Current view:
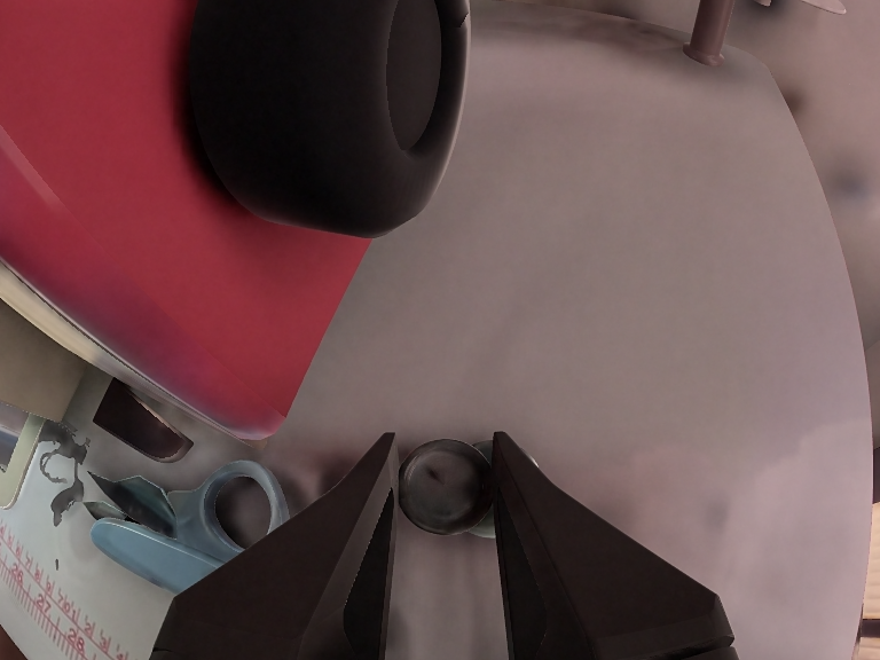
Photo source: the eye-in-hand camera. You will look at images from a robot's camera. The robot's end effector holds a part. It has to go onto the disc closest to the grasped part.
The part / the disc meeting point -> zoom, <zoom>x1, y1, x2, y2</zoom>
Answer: <zoom>320, 340, 620, 640</zoom>
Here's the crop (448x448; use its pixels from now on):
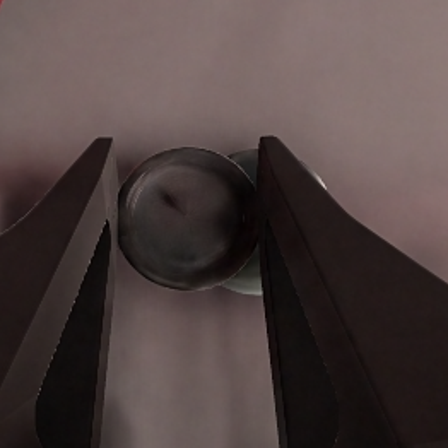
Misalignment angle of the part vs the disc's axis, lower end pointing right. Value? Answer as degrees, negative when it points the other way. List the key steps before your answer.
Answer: Lower end at (187, 219)
10 mm back along its center line: (187, 210)
If it were straight, that would be at (183, 210)
The difference has a component of 4.1 px right
At about 5.92 px/mm, that's 4.1 / 5.92 = 0.7 mm
Its top leans asin(0.7 / 10) = 4° that way, so its lower end points left
Answer: -4
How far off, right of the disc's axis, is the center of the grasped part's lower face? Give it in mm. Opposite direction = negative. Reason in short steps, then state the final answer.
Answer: Lower end at (187, 219), disc at (259, 219)
Gap along the axis ≈ 9.3 mm
Pushed straight on, it lands at (191, 226)
Its miss has a component of 68.0 px left
Scale that way ≈ 5.11 px/mm
Offset = 68.0 / 5.11 = 13.3 mm
Answer: -13.3
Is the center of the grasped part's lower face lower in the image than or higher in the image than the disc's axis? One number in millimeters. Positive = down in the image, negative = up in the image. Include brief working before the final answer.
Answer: Lower end at (187, 219), disc at (259, 219)
Gap along the axis ≈ 9.3 mm
Pushed straight on, it lands at (191, 226)
Its miss has a component of 5.0 px down in the image
Scale that way ≈ 4.95 px/mm
Offset = 5.0 / 4.95 = 1.0 mm
Answer: +1.0
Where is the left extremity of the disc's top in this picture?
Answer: (183, 221)
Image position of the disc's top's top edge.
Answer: (256, 147)
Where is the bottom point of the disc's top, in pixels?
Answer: (261, 293)
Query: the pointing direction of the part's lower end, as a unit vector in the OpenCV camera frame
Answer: [0.02, 0.48, 0.87]
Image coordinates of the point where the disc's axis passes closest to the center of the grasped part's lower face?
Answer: (260, 212)
